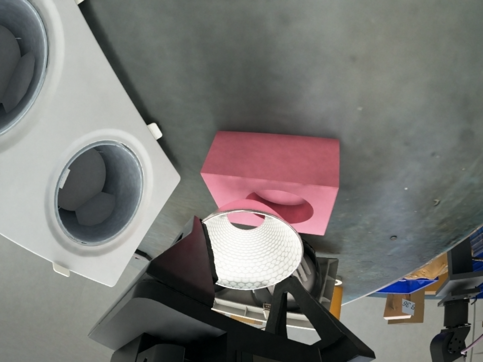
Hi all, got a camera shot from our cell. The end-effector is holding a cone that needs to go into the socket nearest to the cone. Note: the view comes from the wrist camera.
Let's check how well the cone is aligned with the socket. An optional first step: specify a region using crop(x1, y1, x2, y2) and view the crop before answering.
crop(150, 80, 370, 300)
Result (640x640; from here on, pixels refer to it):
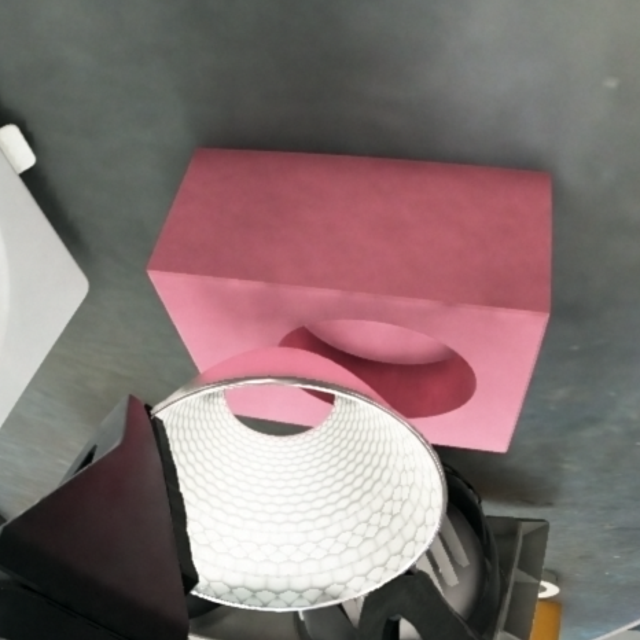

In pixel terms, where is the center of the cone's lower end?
[280, 395]

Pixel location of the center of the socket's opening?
[375, 374]

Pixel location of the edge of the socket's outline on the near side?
[392, 324]

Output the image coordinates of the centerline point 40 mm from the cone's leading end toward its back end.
[274, 512]

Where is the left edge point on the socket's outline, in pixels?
[275, 352]

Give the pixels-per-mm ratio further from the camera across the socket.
1.7

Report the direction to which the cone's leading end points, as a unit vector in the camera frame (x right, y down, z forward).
[0.04, -0.51, 0.86]

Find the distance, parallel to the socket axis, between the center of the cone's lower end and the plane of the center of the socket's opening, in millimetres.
12.4 mm

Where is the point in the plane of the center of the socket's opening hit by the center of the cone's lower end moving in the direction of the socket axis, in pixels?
[291, 353]

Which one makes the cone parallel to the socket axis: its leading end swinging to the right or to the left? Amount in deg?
Right, 10 degrees

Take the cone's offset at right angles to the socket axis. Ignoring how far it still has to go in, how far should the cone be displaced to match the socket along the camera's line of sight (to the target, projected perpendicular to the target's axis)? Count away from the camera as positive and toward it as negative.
+1.5 mm

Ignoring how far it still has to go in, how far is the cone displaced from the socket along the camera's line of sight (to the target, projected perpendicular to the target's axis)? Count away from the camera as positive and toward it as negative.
-1.5 mm

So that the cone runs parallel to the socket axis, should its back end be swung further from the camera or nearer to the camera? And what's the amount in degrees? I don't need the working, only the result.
Further, 28 degrees

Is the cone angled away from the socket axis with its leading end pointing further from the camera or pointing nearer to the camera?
Further
